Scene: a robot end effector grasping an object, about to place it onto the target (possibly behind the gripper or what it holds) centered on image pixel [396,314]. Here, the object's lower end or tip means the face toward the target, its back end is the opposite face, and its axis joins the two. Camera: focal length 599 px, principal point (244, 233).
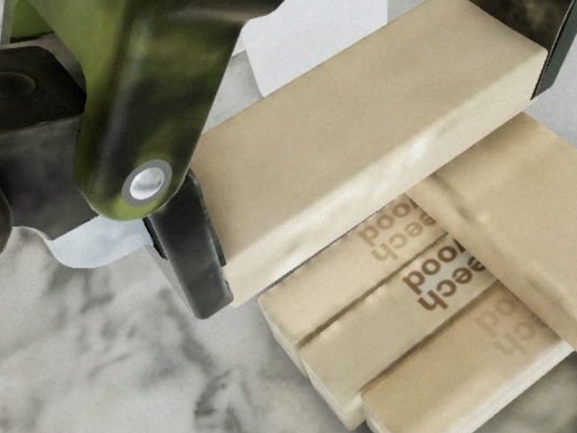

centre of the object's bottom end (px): (353, 158)
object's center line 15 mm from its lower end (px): (357, 103)
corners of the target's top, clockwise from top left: (295, 349), (446, 233), (499, 279), (340, 405)
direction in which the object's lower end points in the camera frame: [0.11, 0.54, 0.84]
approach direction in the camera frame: [0.23, 0.51, 0.83]
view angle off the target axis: 22.9 degrees
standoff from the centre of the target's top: 23.5 mm
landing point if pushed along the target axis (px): (361, 220)

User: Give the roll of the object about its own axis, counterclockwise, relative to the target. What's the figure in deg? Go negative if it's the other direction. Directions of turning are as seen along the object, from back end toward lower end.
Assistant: 0.9

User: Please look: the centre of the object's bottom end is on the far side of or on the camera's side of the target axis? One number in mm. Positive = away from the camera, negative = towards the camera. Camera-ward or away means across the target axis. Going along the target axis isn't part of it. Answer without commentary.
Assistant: 23.8

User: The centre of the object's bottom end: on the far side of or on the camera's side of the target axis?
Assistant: far side

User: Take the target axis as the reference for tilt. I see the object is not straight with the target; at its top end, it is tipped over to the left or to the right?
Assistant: It is tipped to the right.

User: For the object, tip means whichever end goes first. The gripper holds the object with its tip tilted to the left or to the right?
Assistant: The tip is tilted to the left.

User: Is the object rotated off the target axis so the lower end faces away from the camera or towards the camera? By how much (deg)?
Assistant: towards, 1.6 degrees

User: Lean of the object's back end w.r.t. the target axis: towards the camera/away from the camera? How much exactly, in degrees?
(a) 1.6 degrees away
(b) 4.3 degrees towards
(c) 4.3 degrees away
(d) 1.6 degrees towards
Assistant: a
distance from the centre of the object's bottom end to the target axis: 24.4 mm
